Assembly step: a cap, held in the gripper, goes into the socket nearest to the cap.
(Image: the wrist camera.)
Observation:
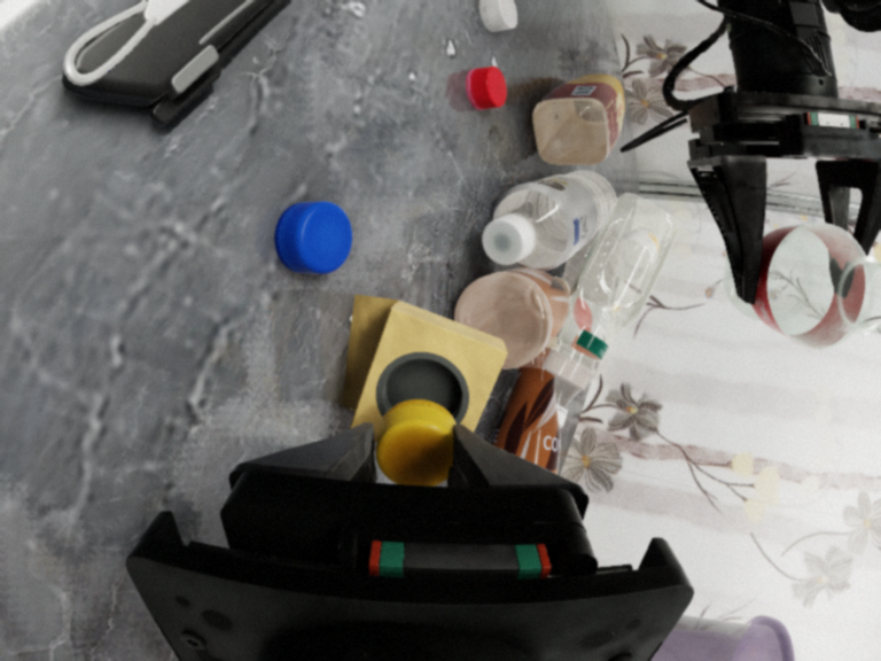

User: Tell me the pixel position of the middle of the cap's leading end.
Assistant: (418, 434)
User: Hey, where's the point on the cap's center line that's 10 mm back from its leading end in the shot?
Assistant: (417, 448)
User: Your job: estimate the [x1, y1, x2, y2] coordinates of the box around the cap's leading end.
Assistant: [378, 399, 457, 465]
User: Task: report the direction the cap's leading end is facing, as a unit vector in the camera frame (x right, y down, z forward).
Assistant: [-0.03, -0.32, 0.95]
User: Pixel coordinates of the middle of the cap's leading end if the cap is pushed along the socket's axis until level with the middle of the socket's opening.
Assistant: (422, 416)
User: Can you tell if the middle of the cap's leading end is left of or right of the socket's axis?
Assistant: right
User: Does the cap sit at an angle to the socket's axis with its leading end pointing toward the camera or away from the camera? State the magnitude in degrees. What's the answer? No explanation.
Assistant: 6° toward
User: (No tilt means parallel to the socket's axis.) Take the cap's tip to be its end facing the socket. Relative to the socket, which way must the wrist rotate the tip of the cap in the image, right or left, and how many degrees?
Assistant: Right, 6 degrees
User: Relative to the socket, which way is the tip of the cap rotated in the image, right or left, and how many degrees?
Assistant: Left, 6 degrees
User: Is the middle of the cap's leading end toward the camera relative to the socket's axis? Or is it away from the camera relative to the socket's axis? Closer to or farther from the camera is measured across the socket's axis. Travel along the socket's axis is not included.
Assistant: away
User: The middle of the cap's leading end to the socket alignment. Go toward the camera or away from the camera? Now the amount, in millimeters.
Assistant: 8.3 mm toward
